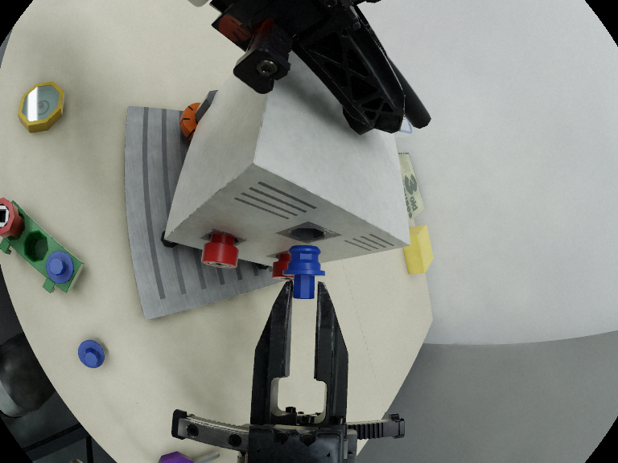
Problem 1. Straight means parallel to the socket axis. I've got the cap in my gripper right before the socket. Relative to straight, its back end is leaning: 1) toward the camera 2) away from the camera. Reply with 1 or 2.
2

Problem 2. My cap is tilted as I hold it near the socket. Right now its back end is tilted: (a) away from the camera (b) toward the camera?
a

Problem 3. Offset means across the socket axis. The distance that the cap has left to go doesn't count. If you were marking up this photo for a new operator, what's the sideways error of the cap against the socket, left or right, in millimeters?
Left, 1.0 mm
